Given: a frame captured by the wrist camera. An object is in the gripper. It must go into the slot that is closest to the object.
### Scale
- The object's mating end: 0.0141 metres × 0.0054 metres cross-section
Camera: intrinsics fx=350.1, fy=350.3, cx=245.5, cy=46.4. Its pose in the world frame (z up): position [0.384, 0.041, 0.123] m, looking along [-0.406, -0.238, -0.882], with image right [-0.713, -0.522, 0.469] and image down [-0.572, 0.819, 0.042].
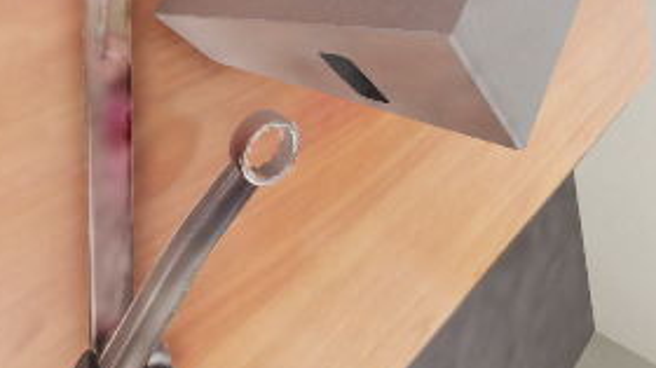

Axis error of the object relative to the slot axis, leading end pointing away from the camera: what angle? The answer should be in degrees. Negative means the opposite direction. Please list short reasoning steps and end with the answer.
Leading end at [284, 115]
30 mm back along its center line: [202, 257]
If it were straight, that would be at [199, 264]
The difference has a component of 5.8 px farther from the camera
At about 1.8 px/mm, that's 5.8 / 1.8 = 3.2 mm
Its rear end leans asin(3.2 / 30) = 6° that way, so its leading end points closer to the camera
Final answer: -6
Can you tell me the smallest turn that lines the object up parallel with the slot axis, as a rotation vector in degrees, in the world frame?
[5, 0, -3]
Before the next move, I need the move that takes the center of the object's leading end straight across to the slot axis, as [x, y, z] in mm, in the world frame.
[-2.4, 0.0, 9.5]
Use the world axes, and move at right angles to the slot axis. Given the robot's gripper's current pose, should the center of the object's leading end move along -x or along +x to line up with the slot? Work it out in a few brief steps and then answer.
Move right ≈ 7.9 mm, along [-0.77, 0.00, 0.63]
Move farther from the camera ≈ -5.9 mm, along [-0.63, 0.00, -0.77]
x: 7.9 × -0.77 + -5.9 × -0.63 = -2.4 mm
Final answer: -x
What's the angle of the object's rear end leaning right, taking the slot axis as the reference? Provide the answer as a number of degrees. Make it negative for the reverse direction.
-1
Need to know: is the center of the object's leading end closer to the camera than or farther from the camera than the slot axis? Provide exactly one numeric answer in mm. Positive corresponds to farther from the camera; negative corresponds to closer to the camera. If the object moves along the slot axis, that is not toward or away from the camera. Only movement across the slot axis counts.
5.9
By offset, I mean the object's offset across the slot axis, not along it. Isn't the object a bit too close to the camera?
No
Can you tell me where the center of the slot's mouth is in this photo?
[354, 78]
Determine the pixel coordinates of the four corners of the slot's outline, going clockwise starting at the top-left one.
[314, 51], [347, 56], [392, 105], [359, 96]
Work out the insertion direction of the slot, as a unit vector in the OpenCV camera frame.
[0.52, -0.82, 0.24]
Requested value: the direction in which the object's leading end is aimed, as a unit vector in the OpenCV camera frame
[0.52, -0.84, 0.13]
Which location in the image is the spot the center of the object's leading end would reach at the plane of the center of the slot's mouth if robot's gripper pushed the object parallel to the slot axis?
[312, 66]
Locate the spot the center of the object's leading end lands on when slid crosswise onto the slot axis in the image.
[324, 134]
